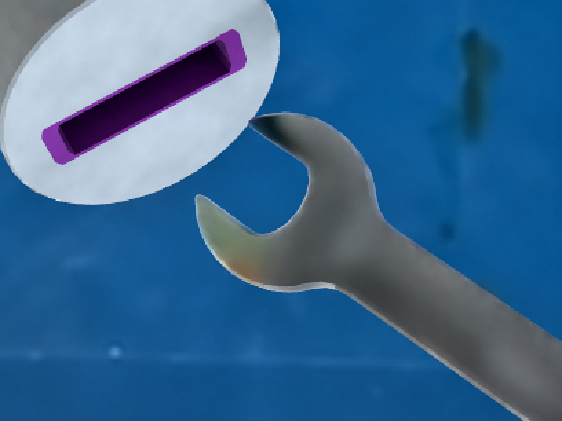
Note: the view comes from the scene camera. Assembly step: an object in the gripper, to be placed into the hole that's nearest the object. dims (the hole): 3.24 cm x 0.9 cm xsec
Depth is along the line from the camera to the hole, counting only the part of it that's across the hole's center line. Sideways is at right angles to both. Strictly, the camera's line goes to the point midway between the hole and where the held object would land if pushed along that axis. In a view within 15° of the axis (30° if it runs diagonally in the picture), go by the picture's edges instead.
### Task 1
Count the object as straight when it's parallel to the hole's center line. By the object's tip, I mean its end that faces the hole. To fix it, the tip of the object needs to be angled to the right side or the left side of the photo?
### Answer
It needs to be angled to the right side.
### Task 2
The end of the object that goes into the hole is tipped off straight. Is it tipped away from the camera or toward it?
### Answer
toward
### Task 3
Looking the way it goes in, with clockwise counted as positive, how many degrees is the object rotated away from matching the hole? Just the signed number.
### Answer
-18
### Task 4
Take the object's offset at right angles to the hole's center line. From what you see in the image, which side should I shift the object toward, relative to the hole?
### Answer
The left
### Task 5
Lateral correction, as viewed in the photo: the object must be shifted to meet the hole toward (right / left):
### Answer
Left
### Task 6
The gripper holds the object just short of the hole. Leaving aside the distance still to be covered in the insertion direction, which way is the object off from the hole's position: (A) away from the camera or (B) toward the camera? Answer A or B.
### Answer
A
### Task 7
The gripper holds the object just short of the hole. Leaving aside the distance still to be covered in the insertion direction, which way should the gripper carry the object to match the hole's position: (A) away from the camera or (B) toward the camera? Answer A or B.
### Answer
B
